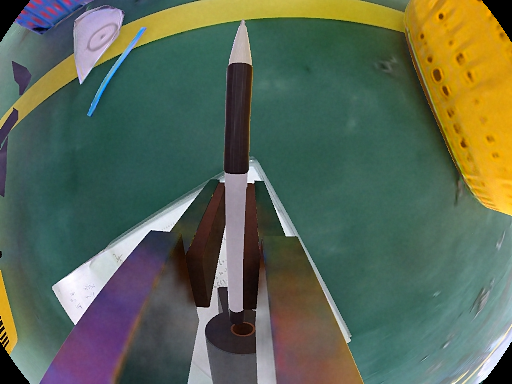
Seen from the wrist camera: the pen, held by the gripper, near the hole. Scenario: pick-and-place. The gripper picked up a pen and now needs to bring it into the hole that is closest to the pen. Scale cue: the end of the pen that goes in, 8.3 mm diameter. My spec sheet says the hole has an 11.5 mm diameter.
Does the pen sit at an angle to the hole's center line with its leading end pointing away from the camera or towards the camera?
away
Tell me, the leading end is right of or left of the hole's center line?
left
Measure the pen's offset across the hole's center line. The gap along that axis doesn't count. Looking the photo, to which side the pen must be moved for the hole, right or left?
Right
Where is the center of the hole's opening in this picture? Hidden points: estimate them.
[242, 328]
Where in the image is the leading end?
[237, 320]
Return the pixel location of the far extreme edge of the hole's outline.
[242, 322]
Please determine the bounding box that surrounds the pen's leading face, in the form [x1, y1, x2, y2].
[229, 314, 244, 325]
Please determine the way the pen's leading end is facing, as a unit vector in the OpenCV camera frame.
[-0.04, 0.96, 0.29]
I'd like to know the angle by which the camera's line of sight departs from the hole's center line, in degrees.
50°
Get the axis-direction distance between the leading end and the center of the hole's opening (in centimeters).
0.7 cm
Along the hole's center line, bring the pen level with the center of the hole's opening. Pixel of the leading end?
[237, 329]
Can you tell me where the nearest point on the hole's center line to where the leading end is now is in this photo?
[242, 319]
